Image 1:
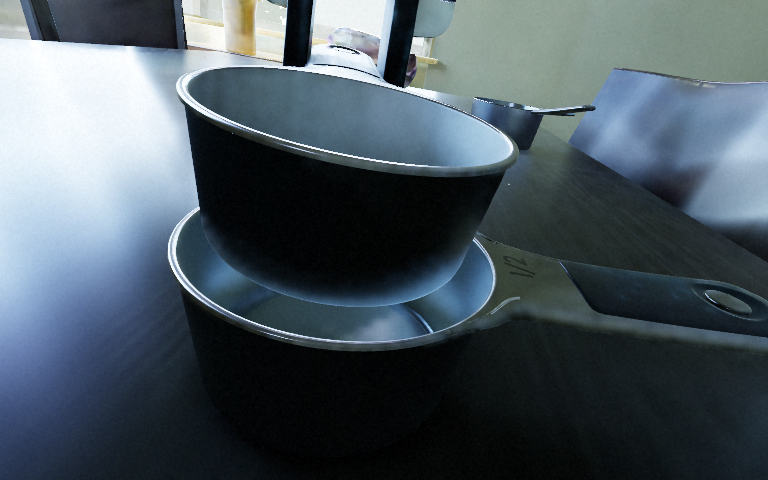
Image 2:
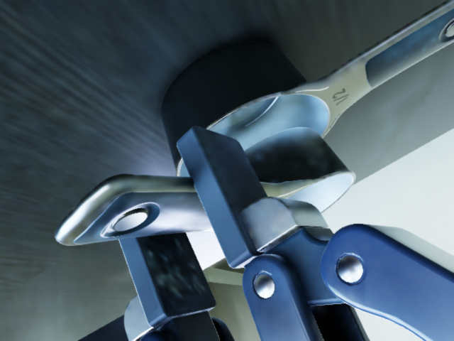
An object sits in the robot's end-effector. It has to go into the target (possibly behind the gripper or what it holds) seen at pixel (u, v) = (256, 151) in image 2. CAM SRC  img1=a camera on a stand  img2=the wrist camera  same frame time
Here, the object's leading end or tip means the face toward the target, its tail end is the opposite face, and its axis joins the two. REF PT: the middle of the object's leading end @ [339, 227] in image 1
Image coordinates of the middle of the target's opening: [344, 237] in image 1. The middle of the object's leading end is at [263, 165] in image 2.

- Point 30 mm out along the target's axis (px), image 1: [362, 103]
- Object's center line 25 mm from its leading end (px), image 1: [359, 110]
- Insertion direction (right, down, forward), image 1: [-0.16, 0.88, 0.44]
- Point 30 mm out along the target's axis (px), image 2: [287, 211]
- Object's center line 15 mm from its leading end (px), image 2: [281, 193]
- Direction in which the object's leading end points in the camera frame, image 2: [-0.46, -0.80, 0.39]
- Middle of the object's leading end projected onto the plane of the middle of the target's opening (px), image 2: [259, 156]
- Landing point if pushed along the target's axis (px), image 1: [337, 246]

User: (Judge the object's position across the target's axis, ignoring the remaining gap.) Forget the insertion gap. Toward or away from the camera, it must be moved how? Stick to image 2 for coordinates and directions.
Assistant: Toward the camera

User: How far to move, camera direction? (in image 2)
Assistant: 5.4 mm toward the camera.

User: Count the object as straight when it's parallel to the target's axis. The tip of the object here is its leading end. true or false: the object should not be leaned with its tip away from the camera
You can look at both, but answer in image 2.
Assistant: false

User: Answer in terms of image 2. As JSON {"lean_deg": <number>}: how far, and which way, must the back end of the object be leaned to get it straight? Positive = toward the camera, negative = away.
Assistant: {"lean_deg": 4}

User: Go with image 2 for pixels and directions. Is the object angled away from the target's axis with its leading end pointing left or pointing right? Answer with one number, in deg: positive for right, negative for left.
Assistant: -4

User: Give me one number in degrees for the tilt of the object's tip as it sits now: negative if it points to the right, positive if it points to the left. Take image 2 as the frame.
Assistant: +4°

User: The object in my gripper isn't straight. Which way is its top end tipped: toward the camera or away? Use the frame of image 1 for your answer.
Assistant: Toward the camera.

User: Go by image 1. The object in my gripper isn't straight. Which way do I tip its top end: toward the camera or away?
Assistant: Away from the camera.
